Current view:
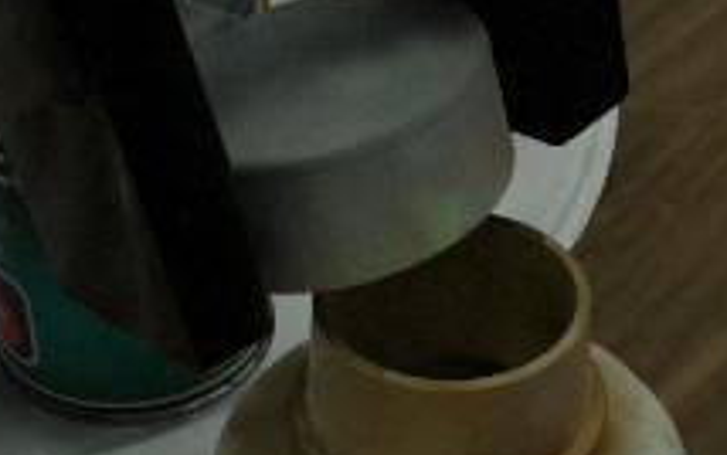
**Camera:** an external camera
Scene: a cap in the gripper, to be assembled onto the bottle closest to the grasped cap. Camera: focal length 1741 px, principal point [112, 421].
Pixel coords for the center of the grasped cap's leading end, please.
[340, 192]
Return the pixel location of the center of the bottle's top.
[449, 293]
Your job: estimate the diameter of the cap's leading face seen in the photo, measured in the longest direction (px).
351 px
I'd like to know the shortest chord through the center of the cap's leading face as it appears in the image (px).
187 px
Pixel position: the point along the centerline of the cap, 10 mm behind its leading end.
[313, 86]
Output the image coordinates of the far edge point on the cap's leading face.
[347, 102]
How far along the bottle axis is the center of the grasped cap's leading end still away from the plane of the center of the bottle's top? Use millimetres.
7.5 mm
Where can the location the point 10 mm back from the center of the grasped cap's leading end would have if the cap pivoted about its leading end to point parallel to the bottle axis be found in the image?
[338, 88]
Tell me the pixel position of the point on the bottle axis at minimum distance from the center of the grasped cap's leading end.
[451, 220]
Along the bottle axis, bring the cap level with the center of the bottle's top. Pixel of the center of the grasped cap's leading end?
[342, 264]
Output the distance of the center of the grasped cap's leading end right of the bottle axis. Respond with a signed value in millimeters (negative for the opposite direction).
-8.7
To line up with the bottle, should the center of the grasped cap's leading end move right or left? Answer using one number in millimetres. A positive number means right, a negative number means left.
8.7
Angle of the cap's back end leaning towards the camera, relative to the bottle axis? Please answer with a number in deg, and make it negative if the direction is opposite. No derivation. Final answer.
-4
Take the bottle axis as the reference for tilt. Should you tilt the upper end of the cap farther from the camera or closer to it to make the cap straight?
closer
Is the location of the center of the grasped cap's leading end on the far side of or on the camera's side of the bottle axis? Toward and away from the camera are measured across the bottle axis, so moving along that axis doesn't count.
far side
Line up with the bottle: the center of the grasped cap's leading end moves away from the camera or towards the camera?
towards
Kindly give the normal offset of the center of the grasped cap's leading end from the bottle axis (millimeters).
9.5 mm
